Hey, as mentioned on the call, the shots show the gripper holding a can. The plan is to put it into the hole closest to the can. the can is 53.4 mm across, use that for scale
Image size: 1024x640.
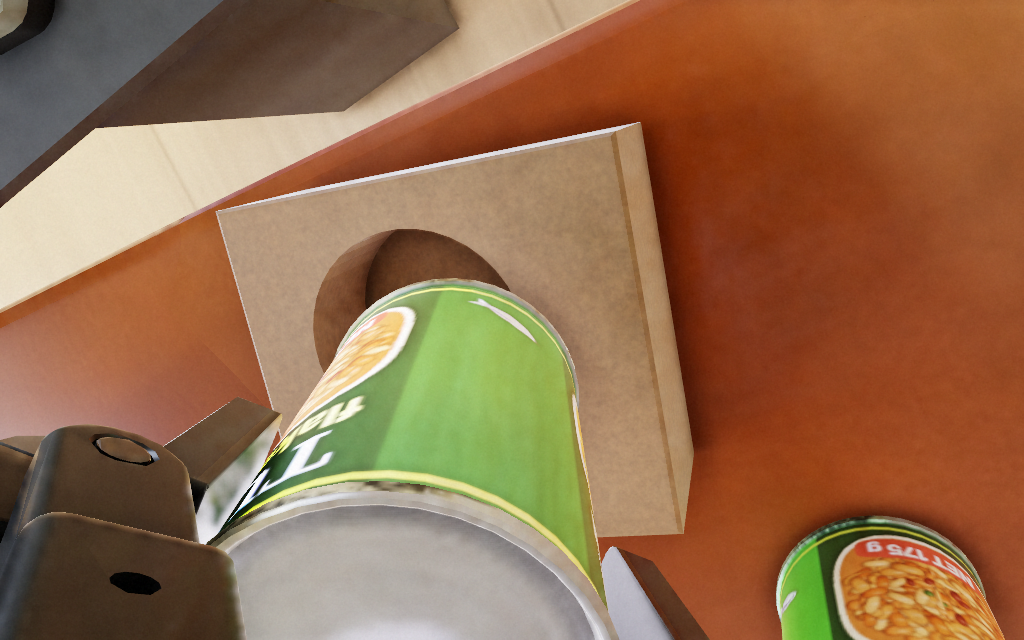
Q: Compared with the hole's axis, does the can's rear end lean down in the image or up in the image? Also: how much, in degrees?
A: down, 0.8 degrees
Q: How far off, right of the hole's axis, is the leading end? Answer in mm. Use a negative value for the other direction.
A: 15.4
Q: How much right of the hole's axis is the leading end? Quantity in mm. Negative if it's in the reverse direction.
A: 15.4
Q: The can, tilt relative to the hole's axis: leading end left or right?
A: left
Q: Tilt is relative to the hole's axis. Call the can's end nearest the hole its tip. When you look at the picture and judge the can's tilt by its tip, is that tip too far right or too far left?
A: The tip is too far left.
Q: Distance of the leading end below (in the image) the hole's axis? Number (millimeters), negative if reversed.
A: 6.0
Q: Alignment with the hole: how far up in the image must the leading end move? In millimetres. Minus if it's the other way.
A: 6.0
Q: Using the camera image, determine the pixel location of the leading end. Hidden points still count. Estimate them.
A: (454, 397)
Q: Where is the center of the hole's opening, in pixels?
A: (416, 342)
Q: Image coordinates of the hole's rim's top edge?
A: (412, 228)
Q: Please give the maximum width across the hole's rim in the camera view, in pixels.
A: 229 px
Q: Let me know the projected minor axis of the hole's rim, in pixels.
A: 201 px
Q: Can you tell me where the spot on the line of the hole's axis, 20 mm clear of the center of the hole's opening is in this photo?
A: (381, 370)
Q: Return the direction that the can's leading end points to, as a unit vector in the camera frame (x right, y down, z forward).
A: [0.02, -0.30, 0.95]
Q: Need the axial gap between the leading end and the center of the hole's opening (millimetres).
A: 16.8 mm
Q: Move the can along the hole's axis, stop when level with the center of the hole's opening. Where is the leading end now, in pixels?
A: (478, 371)
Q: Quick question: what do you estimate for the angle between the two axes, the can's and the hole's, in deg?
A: 14.5 degrees
